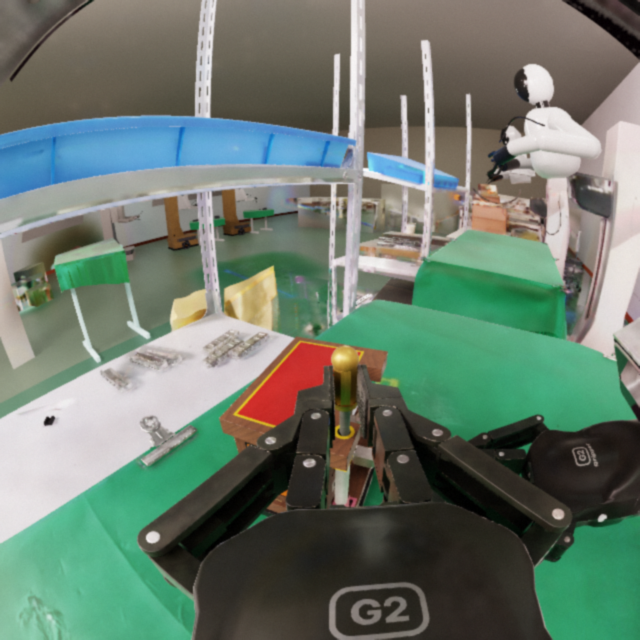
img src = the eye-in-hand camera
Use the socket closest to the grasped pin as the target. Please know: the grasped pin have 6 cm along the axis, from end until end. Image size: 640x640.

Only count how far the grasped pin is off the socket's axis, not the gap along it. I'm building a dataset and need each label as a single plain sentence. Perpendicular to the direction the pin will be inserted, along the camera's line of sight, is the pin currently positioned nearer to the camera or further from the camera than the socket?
It is positioned nearer to the camera.
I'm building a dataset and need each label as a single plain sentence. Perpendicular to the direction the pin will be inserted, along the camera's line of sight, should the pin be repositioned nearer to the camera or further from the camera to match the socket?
It should be repositioned further from the camera.
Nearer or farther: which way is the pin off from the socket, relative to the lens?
Nearer
